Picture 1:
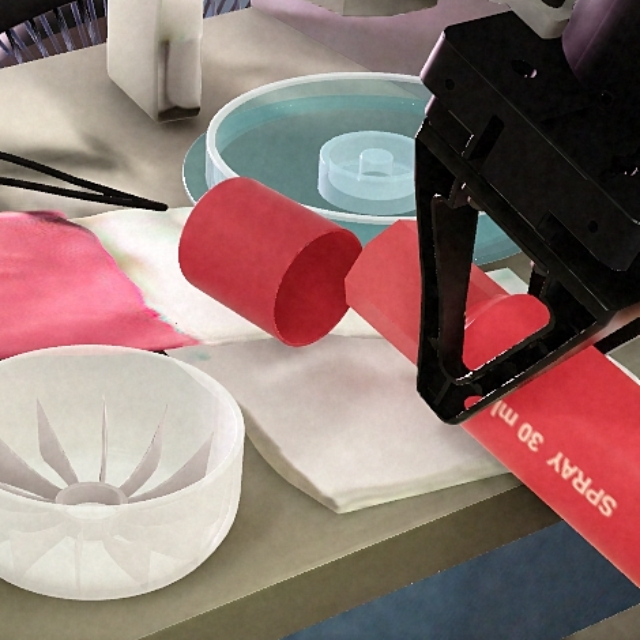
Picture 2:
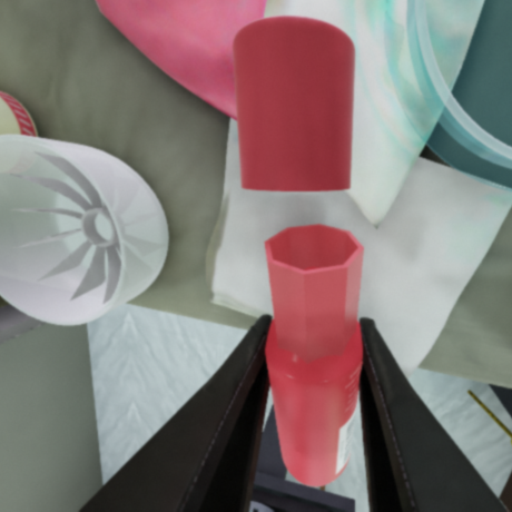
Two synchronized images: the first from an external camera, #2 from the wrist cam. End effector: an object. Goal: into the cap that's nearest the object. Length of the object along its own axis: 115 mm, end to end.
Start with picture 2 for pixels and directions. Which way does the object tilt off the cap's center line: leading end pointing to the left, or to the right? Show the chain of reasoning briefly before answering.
Leading end at [312, 244]
50 mm back along its center line: [314, 358]
If it were straight, that would be at [312, 385]
The difference has a component of 3.7 px to the right
At about 2.77 px/mm, that's 3.7 / 2.77 = 1.3 mm
Its back end leans asin(1.3 / 50) = 1° that way, so its leading end points to the left
=> left
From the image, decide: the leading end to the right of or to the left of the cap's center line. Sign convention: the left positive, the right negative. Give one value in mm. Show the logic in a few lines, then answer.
Leading end at [312, 244], cap at [296, 187]
Gap along the axis ≈ 15.0 mm
Pushed straight in, it lands at [313, 190]
Its miss has a component of 16.2 px to the right
Scale that way ≈ 3.43 px/mm
Offset = 16.2 / 3.43 = 4.7 mm
=> -4.7
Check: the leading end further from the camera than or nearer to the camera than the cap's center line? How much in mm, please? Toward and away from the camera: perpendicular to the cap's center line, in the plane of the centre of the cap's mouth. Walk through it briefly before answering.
Picture 2: leading end at [312, 244], cap at [296, 187]
Picture 1: leading end at [384, 261], cap at [318, 288]
Let g be the gap along the axis, d the offset away from picture 2's camera, and s the offset to the right in picture 2
s ≈ 4.7 mm
In picture 2 it looks 15.8 mm out along the axis: 1.0 g - 0.06 d = 15.8
In picture 1 it looks -14.1 mm across the axis (down is positive): 0.88 d - 0.47 s = -14.1
Solving: g = 15.0 mm, d = -13.5 mm
=> 13.5 mm nearer
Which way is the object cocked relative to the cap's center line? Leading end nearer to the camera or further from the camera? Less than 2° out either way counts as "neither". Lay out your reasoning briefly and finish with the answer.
Leading end at [312, 244]
50 mm back along its center line: [314, 358]
If it were straight, that would be at [312, 385]
The difference has a component of 24.0 px further from the camera
At about 2.14 px/mm, that's 24.0 / 2.14 = 11.2 mm
Its back end leans asin(11.2 / 50) = 13° that way, so its leading end points nearer to the camera
=> nearer
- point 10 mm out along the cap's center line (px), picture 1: [346, 304]
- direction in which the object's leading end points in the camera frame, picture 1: [-0.62, -0.59, 0.52]
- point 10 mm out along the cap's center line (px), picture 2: [297, 218]
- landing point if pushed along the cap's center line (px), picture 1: [341, 238]
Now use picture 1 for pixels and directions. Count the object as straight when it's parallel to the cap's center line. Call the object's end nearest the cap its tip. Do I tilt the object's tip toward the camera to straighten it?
No.
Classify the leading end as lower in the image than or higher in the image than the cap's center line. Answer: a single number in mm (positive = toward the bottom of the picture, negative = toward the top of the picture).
-14.2
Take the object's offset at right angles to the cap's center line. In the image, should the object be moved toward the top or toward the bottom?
Bottom
